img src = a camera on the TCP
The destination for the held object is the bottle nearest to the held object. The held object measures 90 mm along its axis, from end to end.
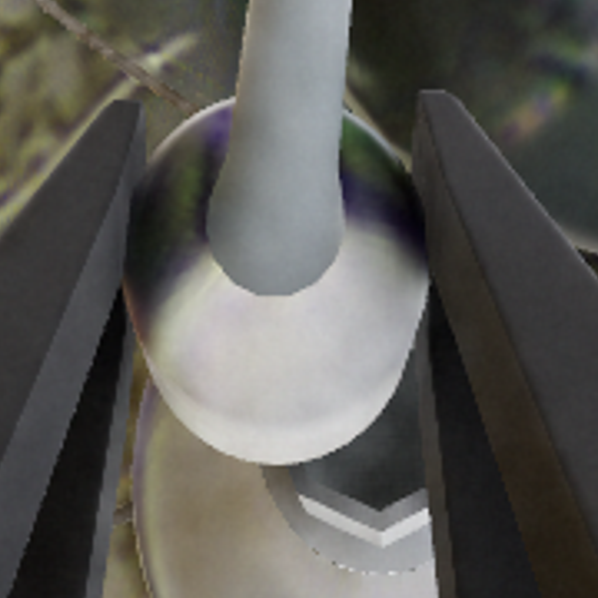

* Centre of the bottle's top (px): [372, 399]
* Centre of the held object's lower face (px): [275, 303]
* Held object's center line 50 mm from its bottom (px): [274, 84]
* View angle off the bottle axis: 9.4°
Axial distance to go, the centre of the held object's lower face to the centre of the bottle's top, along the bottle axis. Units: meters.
Unclear when looking along the axis: about 0.0030 to 0.0170 m. A look from the side would help.
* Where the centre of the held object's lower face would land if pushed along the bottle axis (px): [280, 318]
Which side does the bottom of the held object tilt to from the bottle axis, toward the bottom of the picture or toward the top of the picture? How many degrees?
Down, 0.7°
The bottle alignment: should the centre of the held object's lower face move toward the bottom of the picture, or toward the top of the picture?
Down
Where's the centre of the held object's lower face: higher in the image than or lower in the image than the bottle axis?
Higher
